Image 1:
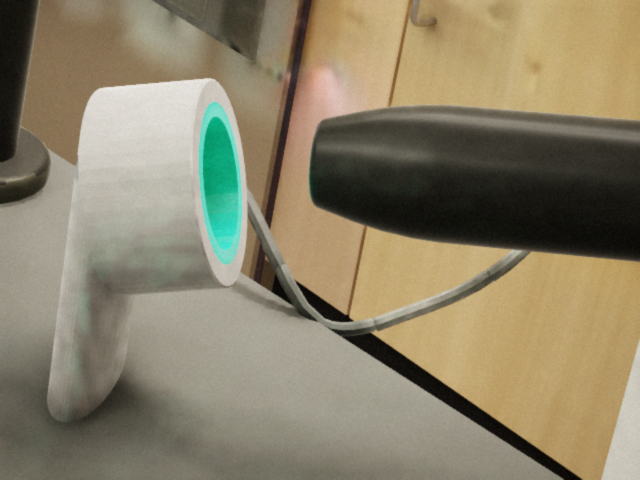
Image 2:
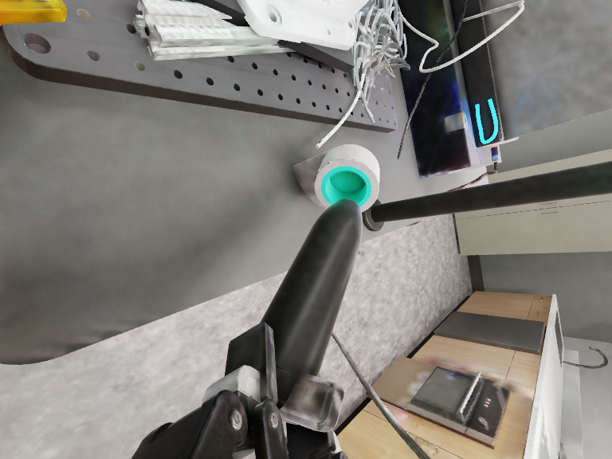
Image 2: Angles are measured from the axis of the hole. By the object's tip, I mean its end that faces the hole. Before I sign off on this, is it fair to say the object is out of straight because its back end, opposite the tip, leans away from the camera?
Yes
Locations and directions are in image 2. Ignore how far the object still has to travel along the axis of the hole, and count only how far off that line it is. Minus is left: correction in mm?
-4.8 mm
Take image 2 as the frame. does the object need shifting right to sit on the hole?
no
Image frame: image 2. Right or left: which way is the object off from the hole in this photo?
It's off to the right.
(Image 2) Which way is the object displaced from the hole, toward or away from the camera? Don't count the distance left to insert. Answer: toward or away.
away
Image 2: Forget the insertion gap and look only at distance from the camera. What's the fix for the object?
Move it toward the camera.
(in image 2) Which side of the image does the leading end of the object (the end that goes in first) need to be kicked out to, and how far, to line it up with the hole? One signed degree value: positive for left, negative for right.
8°
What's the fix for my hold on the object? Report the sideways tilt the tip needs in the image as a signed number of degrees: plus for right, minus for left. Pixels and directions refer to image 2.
-8°
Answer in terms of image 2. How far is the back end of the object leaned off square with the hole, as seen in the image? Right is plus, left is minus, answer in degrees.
-8°
